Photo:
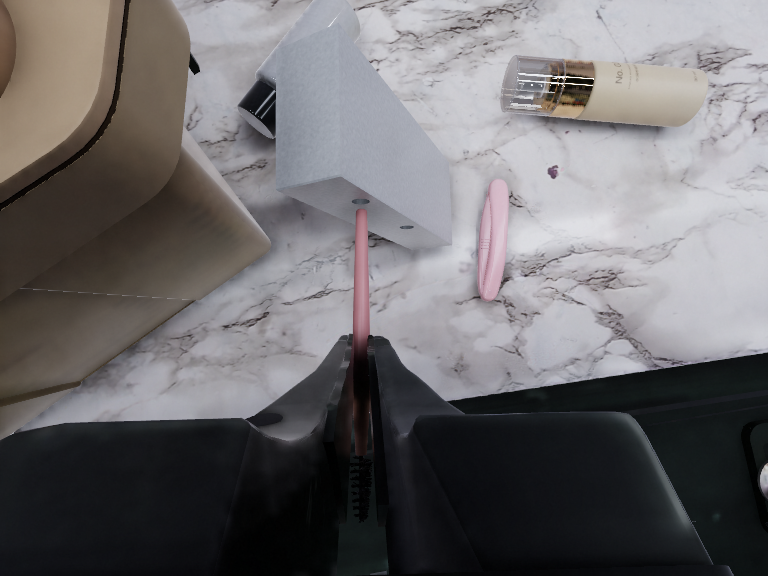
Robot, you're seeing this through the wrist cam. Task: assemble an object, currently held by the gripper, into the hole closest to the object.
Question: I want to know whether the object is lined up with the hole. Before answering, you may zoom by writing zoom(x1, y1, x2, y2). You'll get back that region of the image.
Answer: zoom(310, 160, 420, 270)
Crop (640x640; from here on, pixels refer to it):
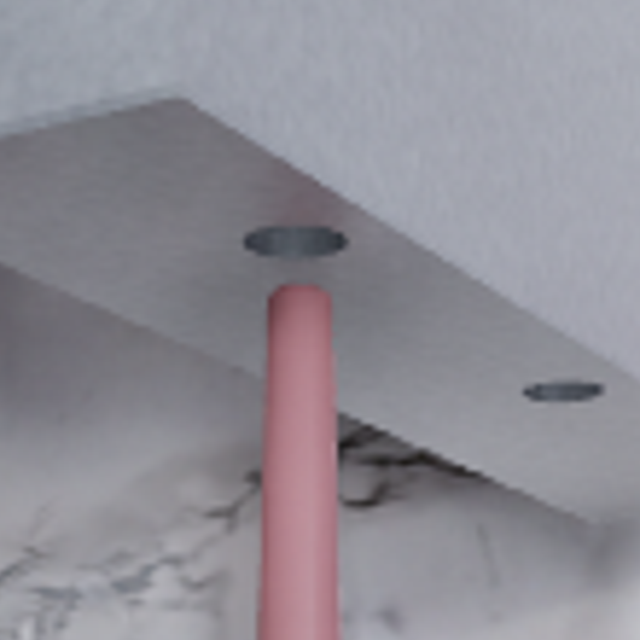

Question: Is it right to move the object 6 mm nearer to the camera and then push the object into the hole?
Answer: No. Swing the object's back end 5° further from the camera, pivoting on its leading end. Then make that move, and guide it straight in.

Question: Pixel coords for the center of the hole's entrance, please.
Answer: [294, 242]

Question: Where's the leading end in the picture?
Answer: [300, 291]

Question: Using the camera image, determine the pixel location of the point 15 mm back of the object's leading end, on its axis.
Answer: [299, 494]

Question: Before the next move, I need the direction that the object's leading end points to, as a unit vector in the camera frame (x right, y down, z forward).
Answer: [-0.01, -0.98, 0.18]

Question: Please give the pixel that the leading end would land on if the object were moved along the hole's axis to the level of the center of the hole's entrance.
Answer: [299, 270]

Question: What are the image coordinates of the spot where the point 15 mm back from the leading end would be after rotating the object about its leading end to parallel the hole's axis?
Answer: [304, 498]
